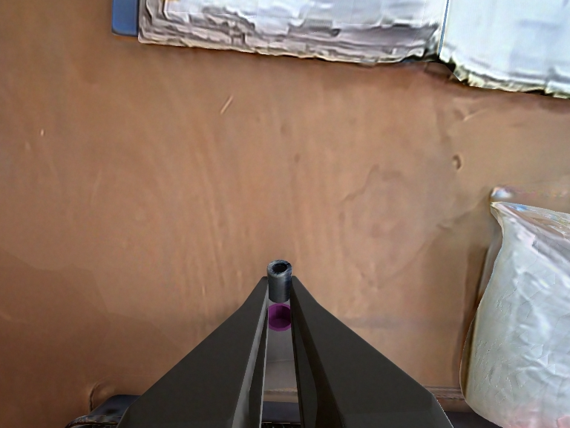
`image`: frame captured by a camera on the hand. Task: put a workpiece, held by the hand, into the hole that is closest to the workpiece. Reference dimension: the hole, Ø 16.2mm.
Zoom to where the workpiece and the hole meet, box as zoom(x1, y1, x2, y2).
zoom(250, 240, 360, 350)
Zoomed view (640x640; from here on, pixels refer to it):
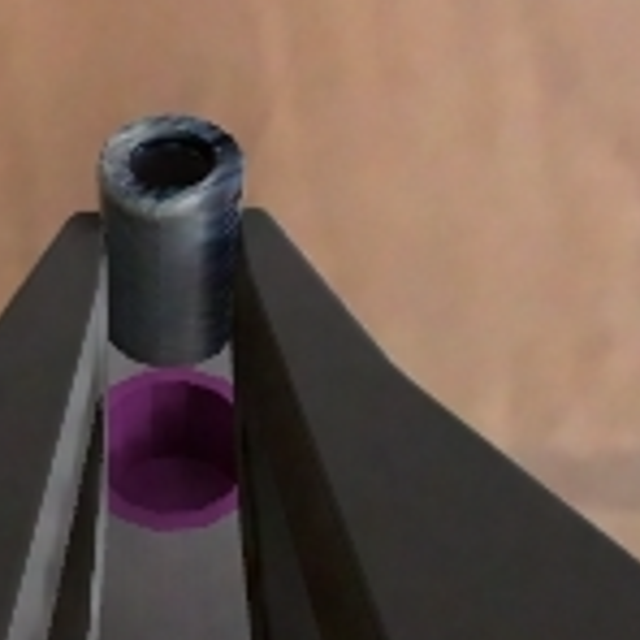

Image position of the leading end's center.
(170, 315)

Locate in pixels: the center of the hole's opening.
(173, 443)

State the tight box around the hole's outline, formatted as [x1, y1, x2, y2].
[93, 381, 252, 513]

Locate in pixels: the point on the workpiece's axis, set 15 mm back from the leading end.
(171, 190)

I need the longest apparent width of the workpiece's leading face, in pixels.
139 px

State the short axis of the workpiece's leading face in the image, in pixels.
106 px

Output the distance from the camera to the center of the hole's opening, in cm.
13.8 cm

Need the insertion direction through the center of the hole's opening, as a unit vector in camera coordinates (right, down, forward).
[-0.01, 0.92, 0.39]

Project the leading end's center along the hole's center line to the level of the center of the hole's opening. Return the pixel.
(169, 475)

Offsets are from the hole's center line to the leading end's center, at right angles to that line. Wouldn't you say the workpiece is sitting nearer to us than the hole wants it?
Yes

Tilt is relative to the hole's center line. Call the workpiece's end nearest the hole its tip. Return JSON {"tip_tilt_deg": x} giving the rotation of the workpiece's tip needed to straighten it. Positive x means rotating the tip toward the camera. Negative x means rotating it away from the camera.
{"tip_tilt_deg": 3}

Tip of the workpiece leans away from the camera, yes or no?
Yes
